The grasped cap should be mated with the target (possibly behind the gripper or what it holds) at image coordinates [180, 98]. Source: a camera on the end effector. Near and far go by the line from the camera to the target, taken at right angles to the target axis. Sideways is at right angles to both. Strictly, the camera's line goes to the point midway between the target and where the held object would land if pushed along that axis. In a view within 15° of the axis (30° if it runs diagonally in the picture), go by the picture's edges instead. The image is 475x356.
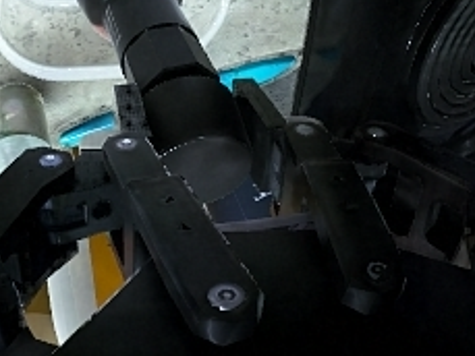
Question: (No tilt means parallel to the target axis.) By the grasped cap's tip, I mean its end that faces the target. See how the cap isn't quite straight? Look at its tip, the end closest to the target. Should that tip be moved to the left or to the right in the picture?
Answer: Left
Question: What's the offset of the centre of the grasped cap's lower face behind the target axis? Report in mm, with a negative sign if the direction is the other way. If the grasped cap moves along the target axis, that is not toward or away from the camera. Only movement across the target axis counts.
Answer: 4.7
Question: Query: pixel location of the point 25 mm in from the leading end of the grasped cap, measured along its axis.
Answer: (198, 173)
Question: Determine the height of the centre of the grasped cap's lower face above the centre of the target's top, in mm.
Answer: 3.3 mm
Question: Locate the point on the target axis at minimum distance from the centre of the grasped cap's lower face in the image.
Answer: (183, 104)
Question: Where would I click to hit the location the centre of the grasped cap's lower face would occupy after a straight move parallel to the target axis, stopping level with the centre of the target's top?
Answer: (181, 108)
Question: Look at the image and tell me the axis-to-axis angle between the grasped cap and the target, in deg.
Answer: 7 degrees
